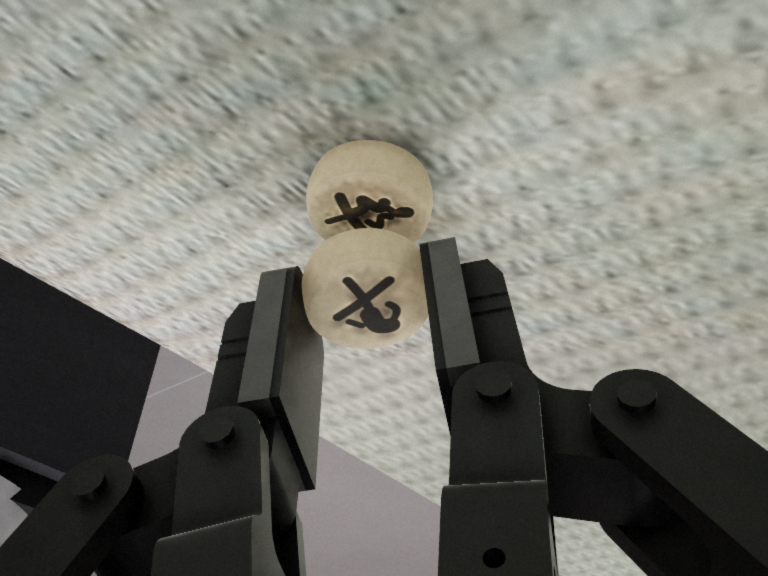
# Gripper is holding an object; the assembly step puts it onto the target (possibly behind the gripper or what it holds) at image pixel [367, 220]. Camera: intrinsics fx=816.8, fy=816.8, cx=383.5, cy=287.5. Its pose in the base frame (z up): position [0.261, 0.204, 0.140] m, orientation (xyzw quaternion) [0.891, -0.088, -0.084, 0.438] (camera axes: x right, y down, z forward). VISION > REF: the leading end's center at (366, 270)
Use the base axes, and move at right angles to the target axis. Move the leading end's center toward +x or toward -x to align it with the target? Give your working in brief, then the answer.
Move to the right ≈ -0.8 mm, along [0.95, -0.31, 0.00]
Move further from the camera ≈ -5.8 mm, along [-0.31, -0.95, 0.00]
x: -0.8 × 0.95 + -5.8 × -0.31 = 1.0 mm
Final answer: +x

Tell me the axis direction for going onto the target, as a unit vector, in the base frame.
[0.00, 0.00, -1.00]

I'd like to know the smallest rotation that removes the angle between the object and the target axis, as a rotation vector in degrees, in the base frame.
[6, -9, 0]

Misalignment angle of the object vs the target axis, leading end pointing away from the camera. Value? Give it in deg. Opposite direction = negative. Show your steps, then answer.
Leading end at (366, 270)
10 mm back along its center line: (368, 307)
If it were straight, that would be at (361, 312)
The difference has a component of 4.3 px nearer to the camera
At about 3.09 px/mm, that's 4.3 / 3.09 = 1.4 mm
Its back end leans asin(1.4 / 10) = 8° that way, so its leading end points further from the camera
Final answer: 8

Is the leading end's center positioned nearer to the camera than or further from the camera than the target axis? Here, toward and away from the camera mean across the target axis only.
further

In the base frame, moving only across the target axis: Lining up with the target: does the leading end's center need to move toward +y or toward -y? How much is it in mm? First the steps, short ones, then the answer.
Move to the right ≈ -0.8 mm, along [0.95, -0.31, 0.00]
Move further from the camera ≈ -5.8 mm, along [-0.31, -0.95, 0.00]
y: -0.8 × -0.31 + -5.8 × -0.95 = 5.8 mm
Final answer: 5.8 mm +y
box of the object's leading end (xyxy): [305, 224, 427, 312]
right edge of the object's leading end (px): (426, 272)
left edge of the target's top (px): (306, 213)
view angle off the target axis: 48°
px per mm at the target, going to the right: 5.1
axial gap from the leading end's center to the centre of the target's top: 8.0 mm
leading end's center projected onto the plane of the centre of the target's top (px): (369, 239)
